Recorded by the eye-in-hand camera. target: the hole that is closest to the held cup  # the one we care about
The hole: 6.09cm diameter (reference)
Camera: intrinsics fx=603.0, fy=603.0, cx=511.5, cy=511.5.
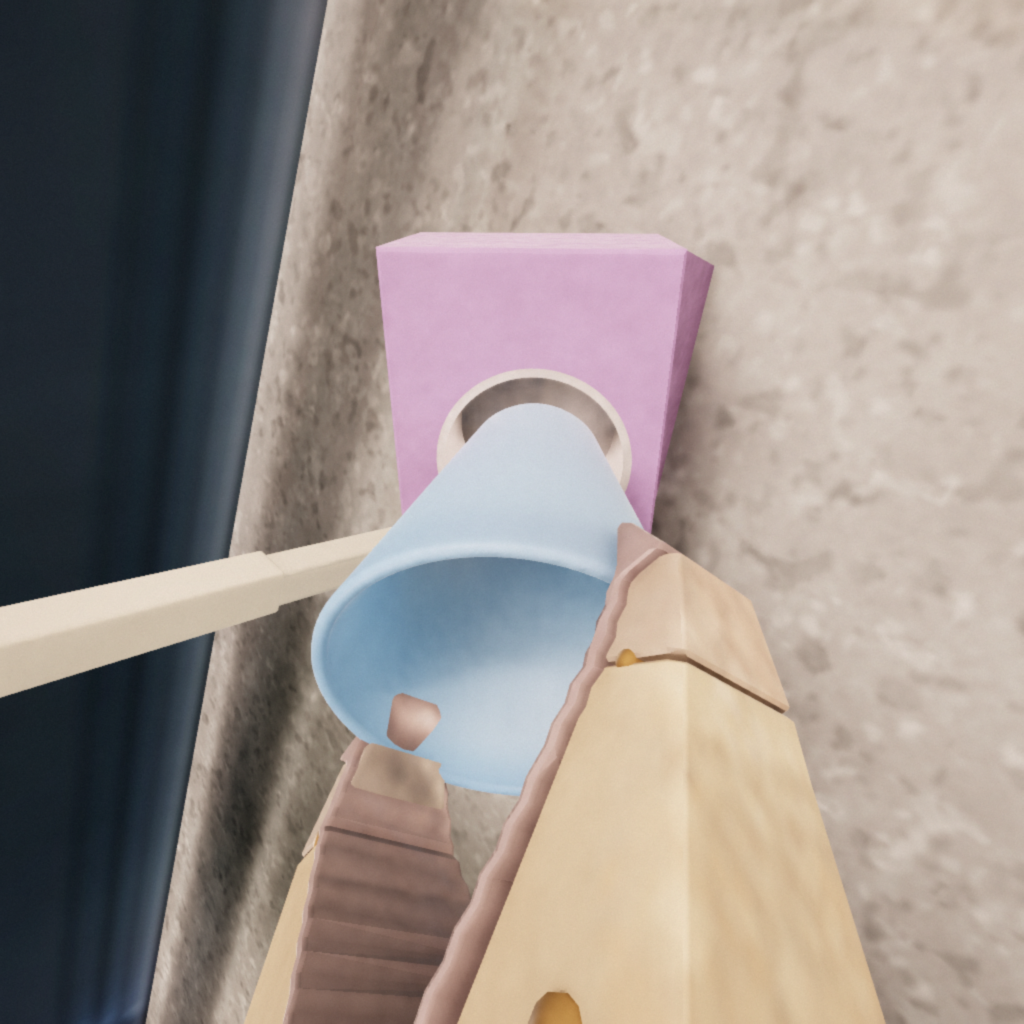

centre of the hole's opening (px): (532, 465)
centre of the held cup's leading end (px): (535, 457)
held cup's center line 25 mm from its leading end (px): (529, 503)
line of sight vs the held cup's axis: 33°
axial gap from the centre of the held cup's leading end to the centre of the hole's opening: 5.1 mm
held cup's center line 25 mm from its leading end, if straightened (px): (531, 491)
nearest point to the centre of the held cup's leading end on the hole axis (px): (532, 471)
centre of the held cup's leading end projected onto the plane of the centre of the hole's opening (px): (536, 451)
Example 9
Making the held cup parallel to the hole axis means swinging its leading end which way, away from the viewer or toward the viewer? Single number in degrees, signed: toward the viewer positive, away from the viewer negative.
-9
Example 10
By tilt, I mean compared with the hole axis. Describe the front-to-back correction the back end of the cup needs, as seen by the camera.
Leaning toward the camera
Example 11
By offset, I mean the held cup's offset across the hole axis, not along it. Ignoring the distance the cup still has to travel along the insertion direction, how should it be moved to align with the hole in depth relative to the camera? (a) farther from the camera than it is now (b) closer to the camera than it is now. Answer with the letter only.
a
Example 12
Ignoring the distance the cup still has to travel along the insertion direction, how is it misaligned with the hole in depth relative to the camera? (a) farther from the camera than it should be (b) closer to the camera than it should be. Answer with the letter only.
b
